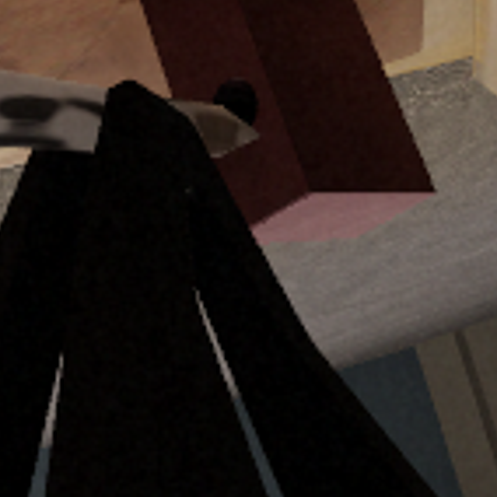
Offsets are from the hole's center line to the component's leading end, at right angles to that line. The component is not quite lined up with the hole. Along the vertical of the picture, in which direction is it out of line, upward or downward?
Downward
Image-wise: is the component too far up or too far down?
Too far down
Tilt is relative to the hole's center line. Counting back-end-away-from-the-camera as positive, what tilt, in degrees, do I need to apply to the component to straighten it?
15 degrees
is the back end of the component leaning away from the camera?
no
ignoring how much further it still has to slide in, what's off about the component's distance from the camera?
it's too close
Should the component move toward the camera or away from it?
away
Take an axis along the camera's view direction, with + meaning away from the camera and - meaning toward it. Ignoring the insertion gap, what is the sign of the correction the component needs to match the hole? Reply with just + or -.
+
